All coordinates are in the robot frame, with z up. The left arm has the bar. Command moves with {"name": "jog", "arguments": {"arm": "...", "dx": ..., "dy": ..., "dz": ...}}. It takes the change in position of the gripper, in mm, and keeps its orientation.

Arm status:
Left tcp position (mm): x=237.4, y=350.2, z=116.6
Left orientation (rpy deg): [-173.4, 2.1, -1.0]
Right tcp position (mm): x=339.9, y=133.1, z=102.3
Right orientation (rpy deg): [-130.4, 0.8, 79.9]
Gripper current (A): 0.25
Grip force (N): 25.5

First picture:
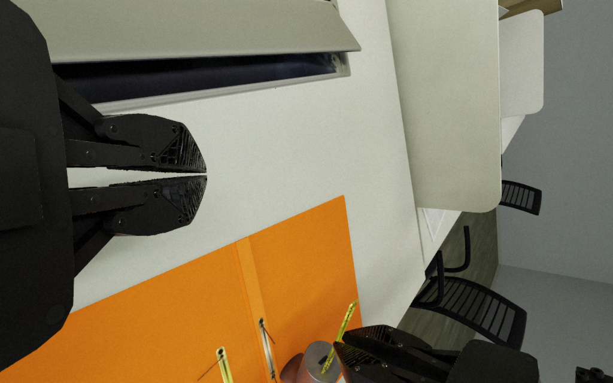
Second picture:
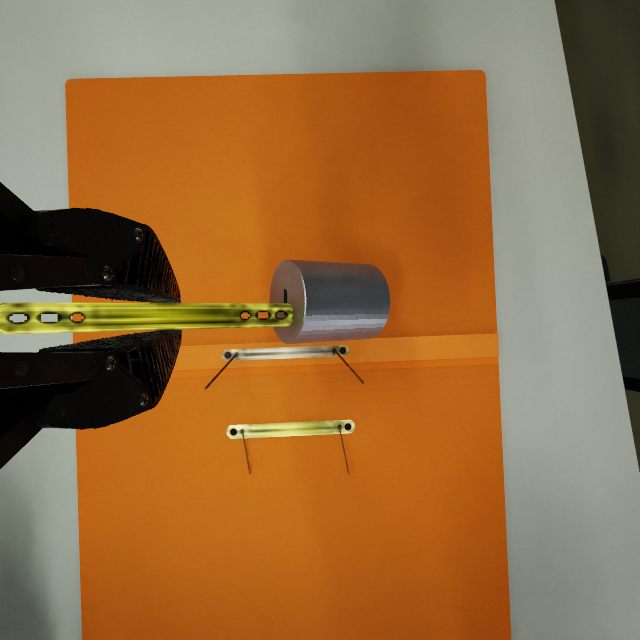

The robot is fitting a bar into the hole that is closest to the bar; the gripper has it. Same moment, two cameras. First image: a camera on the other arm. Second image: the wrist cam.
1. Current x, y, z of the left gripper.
x=237.4, y=350.2, z=116.6
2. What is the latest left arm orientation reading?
[-173.4, 2.1, -1.0]
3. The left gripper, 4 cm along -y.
{"name": "jog", "arguments": {"arm": "left", "dx": 0.0, "dy": -40.0, "dz": 0.0}}
